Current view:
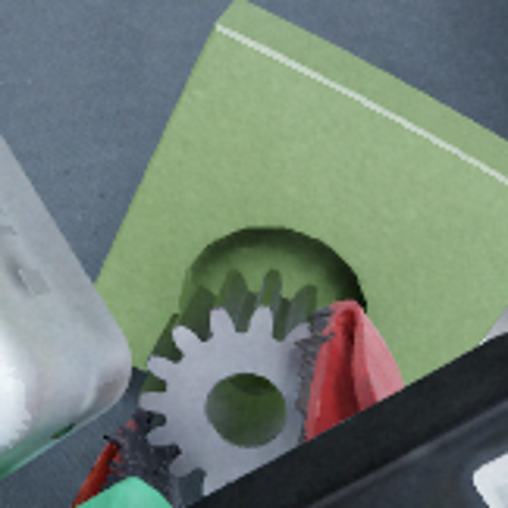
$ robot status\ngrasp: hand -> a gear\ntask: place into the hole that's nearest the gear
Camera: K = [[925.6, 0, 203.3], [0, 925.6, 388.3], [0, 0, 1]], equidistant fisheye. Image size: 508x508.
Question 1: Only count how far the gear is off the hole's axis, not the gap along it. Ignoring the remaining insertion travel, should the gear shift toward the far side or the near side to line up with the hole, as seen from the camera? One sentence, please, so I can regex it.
It should shift toward the near side.
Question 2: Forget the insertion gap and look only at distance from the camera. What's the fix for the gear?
Move it toward the camera.
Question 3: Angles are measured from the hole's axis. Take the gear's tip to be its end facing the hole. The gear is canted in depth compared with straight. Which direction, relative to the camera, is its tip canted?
Away from the camera
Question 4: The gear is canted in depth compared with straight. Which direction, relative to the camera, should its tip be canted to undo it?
Toward the camera
